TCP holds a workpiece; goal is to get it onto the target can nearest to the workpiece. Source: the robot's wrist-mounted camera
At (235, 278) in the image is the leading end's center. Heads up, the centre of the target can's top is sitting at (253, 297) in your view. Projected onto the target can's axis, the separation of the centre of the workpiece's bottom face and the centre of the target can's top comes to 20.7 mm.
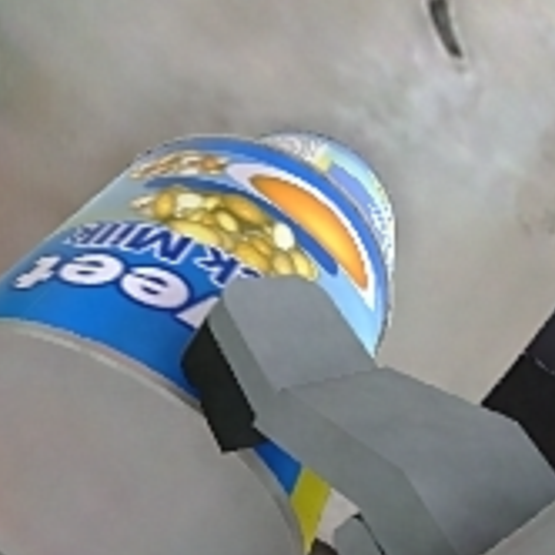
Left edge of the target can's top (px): (122, 285)
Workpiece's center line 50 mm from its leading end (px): (148, 408)
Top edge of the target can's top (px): (255, 159)
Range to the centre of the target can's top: 20.5 cm
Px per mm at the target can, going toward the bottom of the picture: 3.4
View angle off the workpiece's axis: 36.9 degrees
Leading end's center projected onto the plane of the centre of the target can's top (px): (252, 255)
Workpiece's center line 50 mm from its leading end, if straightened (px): (172, 359)

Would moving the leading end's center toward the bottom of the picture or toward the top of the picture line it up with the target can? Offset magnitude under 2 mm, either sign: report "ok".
Down

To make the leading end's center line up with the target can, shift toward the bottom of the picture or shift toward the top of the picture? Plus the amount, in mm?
Down, 11.9 mm

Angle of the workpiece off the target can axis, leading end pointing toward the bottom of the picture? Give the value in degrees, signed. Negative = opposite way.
-13.9

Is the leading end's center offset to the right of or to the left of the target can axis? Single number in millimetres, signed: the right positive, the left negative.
-0.4

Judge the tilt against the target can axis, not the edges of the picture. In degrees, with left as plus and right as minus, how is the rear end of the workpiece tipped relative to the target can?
+6.2°

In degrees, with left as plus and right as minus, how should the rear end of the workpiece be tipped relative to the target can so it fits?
-6.2°
